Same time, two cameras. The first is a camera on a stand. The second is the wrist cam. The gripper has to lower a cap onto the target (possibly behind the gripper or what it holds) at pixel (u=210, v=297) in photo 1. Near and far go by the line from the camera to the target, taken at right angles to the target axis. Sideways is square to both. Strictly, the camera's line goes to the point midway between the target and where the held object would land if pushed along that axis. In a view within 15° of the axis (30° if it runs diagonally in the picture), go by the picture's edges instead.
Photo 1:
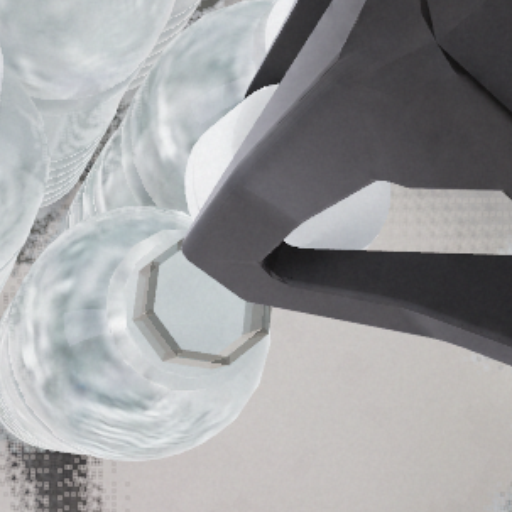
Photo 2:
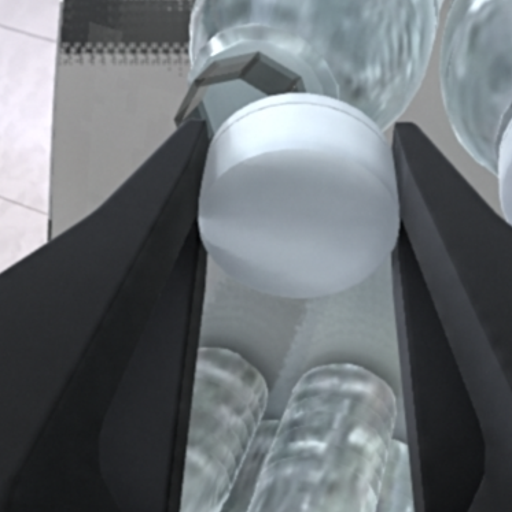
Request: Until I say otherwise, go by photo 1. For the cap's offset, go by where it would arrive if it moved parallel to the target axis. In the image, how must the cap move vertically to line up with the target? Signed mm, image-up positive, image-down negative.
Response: -9 mm

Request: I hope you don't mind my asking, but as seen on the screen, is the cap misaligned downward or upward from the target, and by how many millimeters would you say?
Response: Upward, 9 mm

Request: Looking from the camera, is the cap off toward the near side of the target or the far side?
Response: Far side

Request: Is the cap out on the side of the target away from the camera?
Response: Yes

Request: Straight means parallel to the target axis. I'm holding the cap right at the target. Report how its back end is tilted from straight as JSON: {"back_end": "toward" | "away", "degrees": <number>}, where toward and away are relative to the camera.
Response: {"back_end": "away", "degrees": 15}
